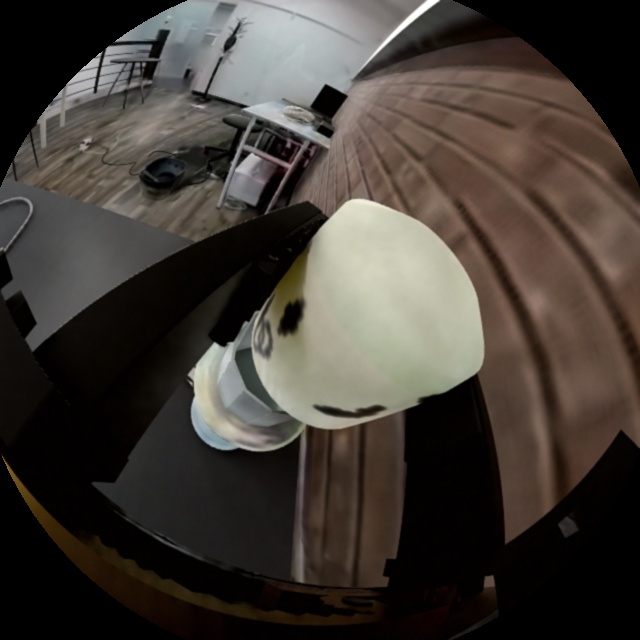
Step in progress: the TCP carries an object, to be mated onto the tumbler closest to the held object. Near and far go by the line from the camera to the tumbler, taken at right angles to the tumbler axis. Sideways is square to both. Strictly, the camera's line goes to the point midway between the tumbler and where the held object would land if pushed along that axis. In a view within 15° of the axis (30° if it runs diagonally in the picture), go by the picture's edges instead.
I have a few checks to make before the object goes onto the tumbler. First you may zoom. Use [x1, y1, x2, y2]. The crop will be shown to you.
[230, 190, 580, 540]
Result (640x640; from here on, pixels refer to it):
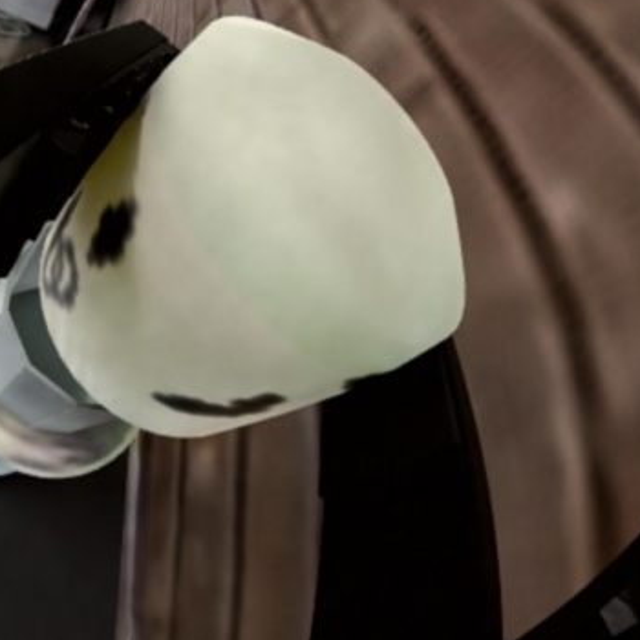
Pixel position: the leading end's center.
(177, 295)
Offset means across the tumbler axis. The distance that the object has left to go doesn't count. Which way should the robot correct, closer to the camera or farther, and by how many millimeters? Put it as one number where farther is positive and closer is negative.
-2 mm
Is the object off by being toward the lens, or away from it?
Away from the lens, 2 mm.
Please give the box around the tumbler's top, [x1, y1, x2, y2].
[4, 214, 197, 412]
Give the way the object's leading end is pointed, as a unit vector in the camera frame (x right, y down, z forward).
[-0.50, 0.48, 0.72]
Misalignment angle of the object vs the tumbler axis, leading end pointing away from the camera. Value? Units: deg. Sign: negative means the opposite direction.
-0.3
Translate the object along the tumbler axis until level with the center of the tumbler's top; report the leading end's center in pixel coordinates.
(132, 326)
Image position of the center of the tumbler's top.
(109, 306)
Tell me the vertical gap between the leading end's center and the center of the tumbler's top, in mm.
23
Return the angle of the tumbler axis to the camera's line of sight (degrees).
32.3
